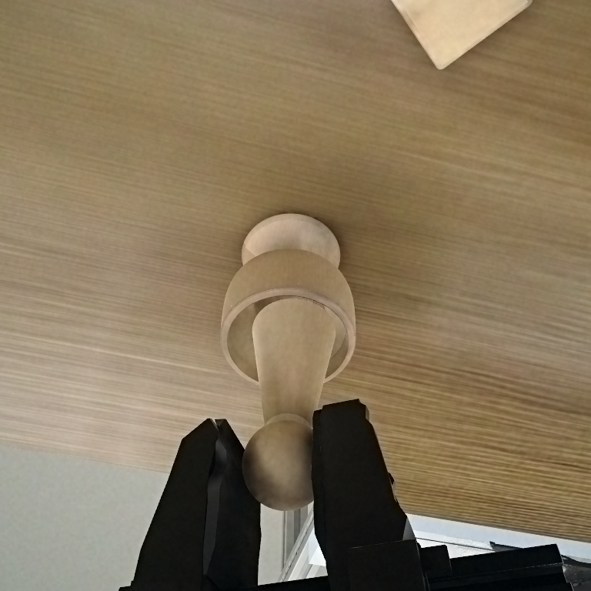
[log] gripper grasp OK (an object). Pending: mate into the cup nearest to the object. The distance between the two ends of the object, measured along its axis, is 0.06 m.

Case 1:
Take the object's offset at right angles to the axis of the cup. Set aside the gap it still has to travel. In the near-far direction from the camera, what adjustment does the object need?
Move it farther from the camera.
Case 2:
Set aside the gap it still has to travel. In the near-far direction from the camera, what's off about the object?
It's too near the camera.
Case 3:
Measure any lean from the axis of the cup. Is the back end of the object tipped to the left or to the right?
left
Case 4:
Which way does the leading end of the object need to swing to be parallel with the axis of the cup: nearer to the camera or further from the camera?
Nearer
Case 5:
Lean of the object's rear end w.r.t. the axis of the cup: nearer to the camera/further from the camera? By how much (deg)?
Nearer, 2°
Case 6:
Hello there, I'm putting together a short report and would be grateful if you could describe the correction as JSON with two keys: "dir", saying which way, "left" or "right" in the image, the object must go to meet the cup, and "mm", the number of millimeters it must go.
{"dir": "left", "mm": 1.8}
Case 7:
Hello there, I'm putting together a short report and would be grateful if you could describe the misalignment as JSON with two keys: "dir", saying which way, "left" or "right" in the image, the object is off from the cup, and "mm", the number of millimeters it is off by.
{"dir": "right", "mm": 1.8}
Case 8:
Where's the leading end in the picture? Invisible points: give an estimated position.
[293, 331]
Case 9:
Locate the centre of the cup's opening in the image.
[287, 343]
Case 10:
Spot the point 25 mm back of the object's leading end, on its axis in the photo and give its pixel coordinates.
[290, 390]
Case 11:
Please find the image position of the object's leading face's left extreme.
[252, 330]
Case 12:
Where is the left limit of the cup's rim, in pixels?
[227, 342]
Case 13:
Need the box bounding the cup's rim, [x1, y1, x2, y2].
[227, 294, 348, 386]
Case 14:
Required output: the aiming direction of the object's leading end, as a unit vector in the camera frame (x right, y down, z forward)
[0.03, -0.56, 0.82]
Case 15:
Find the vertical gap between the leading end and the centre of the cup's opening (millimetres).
19.9 mm
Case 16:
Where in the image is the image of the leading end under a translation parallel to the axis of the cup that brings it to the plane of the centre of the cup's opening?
[294, 292]
